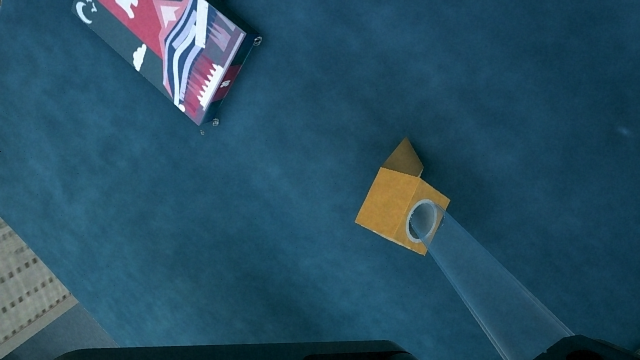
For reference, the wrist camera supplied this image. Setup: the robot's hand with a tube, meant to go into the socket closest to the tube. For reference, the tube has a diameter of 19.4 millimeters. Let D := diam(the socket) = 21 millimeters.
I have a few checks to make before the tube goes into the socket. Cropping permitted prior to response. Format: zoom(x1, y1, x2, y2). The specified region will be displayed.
zoom(400, 110, 640, 350)
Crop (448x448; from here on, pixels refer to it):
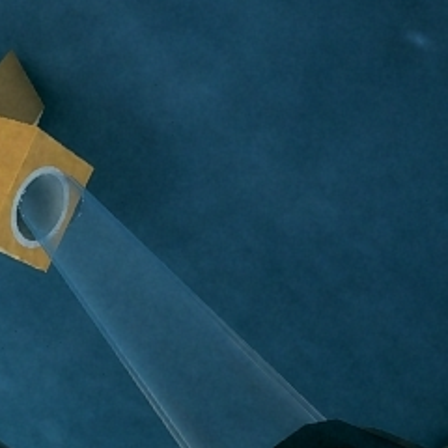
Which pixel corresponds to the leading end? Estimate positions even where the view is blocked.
(51, 202)
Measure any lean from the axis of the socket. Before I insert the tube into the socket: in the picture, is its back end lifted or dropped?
Dropped
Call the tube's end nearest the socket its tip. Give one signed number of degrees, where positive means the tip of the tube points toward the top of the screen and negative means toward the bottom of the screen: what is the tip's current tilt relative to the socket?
11.4
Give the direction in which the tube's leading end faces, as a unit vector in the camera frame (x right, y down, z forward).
[-0.02, -0.22, 0.98]
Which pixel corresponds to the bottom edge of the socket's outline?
(28, 240)
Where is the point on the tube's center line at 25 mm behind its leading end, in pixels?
(76, 231)
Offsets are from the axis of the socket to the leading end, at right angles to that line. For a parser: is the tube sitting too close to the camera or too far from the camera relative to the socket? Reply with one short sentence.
It is too close to the camera.
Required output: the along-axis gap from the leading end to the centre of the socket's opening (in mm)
5.8
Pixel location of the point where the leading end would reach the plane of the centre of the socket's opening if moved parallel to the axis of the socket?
(36, 197)
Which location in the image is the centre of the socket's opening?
(40, 207)
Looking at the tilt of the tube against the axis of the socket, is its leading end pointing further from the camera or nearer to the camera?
Further
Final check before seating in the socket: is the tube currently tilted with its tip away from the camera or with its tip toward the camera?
It is tilted with its tip 32.7° away from the camera.
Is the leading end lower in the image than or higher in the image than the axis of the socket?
Higher
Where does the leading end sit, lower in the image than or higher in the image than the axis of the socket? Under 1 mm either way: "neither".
Higher
